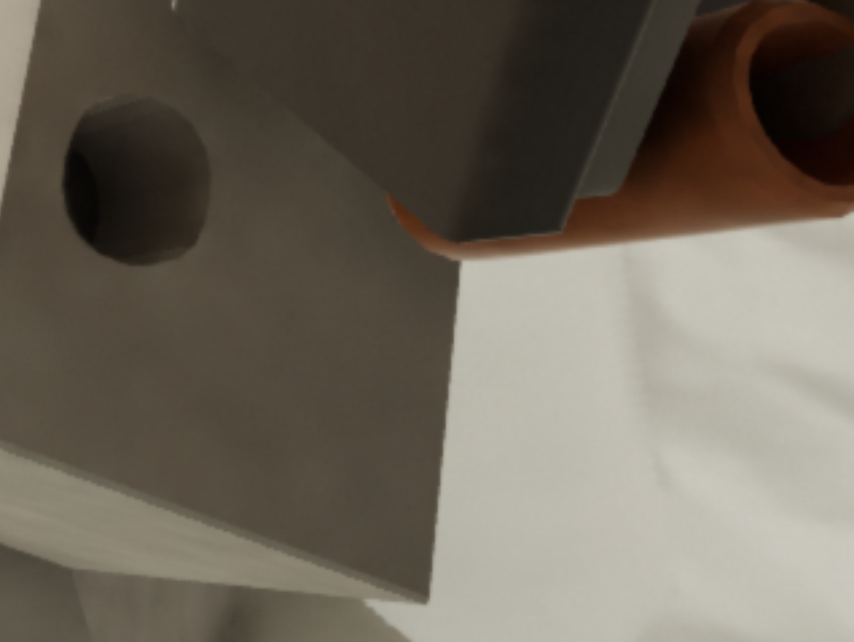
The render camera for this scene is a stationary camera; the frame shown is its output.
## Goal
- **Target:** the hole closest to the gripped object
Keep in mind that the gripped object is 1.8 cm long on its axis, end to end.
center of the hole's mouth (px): (136, 178)
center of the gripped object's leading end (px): (447, 174)
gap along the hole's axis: 22.0 mm
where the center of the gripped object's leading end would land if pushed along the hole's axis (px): (132, 235)
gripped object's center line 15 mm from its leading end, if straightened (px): (785, 108)
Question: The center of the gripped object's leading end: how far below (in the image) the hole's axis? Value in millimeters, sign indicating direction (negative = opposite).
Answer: 3.3
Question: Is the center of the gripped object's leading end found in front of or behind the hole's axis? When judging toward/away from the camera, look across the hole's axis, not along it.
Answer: in front
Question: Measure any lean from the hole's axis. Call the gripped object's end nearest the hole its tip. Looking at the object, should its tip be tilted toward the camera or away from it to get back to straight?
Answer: toward
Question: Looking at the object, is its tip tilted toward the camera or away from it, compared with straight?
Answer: away
